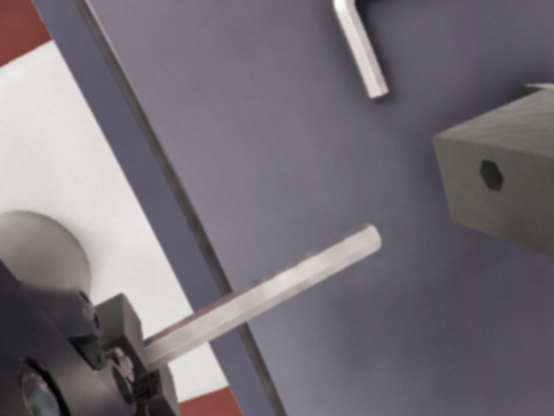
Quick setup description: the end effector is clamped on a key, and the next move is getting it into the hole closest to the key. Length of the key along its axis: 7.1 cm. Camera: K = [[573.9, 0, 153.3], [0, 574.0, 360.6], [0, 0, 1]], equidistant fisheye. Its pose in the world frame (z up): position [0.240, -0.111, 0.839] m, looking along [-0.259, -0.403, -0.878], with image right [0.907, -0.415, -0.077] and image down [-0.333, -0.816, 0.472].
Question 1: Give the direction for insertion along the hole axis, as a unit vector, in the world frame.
[0.96, 0.00, -0.29]
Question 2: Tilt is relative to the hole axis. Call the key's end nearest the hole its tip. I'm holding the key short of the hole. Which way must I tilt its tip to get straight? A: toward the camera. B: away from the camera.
B
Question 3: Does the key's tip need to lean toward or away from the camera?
It needs to lean away from the camera.
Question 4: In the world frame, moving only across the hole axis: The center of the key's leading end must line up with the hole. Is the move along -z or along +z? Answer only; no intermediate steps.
-z
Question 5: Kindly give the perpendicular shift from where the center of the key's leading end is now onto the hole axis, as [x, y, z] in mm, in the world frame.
[-1.1, -1.6, -3.6]
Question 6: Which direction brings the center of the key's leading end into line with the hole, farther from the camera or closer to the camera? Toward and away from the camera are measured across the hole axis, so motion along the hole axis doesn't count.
Farther
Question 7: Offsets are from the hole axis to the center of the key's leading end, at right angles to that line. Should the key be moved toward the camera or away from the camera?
away from the camera
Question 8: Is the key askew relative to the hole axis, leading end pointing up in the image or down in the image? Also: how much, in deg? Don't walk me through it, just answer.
1° up
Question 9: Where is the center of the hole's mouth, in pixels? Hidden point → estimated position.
(491, 175)
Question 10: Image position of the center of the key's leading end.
(374, 234)
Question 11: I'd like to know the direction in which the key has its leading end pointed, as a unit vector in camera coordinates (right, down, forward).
[0.88, -0.47, -0.08]
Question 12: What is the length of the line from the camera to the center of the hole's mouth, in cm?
12.4 cm
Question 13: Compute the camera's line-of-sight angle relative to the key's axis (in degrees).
69
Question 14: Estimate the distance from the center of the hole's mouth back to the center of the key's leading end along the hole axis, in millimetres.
33
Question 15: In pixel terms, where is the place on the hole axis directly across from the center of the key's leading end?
(365, 238)
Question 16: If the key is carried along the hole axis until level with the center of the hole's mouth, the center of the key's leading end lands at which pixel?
(502, 170)
